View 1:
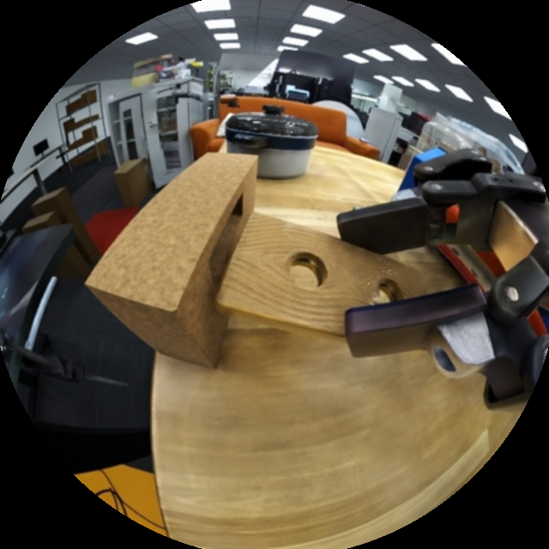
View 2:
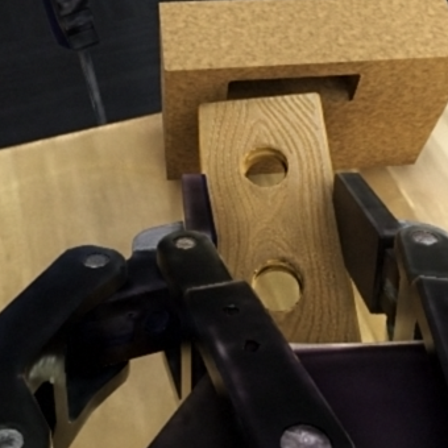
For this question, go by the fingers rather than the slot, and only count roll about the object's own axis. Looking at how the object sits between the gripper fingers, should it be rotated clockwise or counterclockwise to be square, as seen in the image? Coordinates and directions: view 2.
Clockwise

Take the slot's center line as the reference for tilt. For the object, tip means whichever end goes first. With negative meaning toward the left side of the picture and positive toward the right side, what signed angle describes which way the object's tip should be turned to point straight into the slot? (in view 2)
-5°

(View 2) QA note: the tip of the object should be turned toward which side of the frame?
Left

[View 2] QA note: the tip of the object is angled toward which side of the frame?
Right

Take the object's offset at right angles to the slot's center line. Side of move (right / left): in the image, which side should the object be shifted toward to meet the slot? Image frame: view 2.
Right

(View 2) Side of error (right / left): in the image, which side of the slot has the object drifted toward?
Left

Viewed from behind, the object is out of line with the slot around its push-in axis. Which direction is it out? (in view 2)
Counterclockwise

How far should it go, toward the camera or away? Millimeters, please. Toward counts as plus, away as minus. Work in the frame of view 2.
-4.0 mm

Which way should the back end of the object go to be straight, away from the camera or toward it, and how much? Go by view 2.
Toward the camera, 4 degrees.
